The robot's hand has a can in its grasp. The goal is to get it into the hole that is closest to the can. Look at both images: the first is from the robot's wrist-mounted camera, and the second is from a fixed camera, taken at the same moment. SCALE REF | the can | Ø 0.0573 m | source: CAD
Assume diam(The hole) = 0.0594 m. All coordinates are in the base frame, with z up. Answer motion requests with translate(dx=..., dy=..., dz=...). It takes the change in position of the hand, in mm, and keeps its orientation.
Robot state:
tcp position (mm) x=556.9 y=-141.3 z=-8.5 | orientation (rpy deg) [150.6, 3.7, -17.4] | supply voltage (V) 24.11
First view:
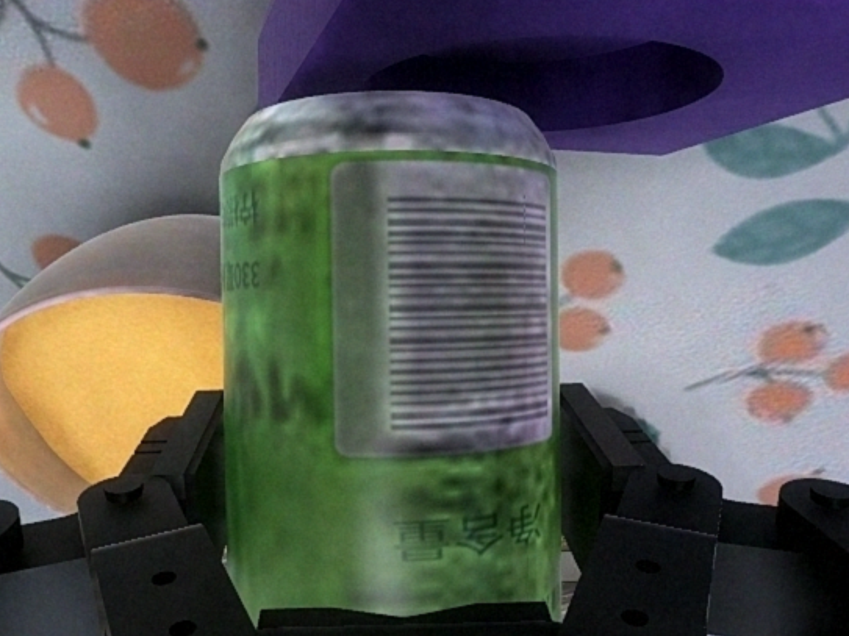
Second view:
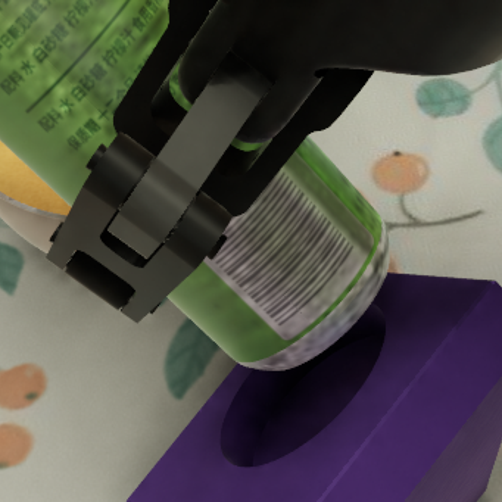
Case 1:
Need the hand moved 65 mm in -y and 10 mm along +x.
translate(dx=10.0, dy=-65.0, dz=0.0)
